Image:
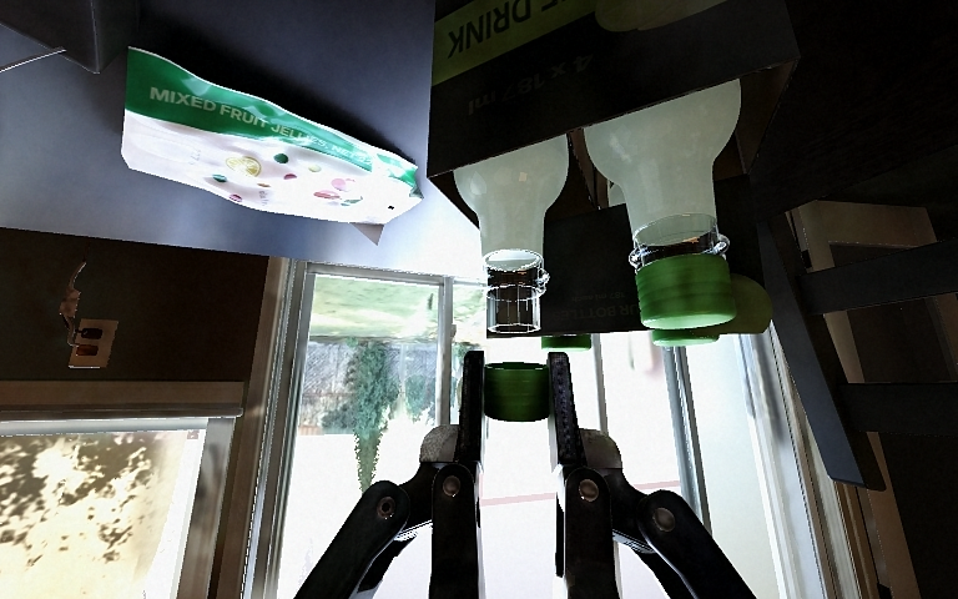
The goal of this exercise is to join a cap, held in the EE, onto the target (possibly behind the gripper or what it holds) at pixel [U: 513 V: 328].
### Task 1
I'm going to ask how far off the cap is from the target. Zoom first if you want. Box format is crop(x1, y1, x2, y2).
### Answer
crop(420, 290, 570, 440)
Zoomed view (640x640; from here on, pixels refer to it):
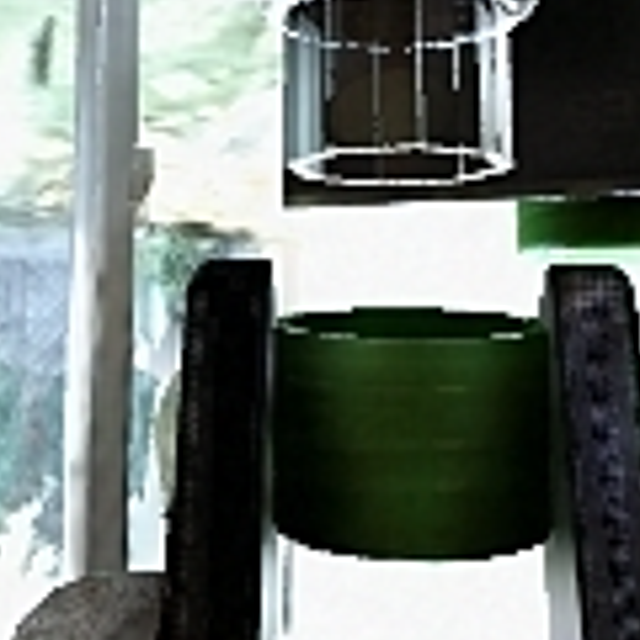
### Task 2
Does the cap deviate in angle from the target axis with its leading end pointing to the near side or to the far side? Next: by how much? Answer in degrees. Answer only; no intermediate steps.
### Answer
11 deg to the near side
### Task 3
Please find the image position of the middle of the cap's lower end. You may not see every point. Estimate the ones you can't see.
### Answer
(410, 322)
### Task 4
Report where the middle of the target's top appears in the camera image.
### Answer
(399, 167)
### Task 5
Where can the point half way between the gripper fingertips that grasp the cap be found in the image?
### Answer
(408, 307)
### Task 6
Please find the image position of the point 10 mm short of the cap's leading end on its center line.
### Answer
(411, 438)
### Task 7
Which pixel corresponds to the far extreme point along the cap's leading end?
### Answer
(409, 305)
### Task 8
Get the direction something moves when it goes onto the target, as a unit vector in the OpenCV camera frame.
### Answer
[0.00, -0.97, 0.25]
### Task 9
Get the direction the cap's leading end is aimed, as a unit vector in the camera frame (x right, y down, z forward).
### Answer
[0.00, -1.00, 0.06]
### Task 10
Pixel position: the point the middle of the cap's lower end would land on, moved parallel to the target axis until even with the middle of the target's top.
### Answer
(405, 167)
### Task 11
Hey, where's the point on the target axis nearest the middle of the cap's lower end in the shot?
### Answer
(403, 321)
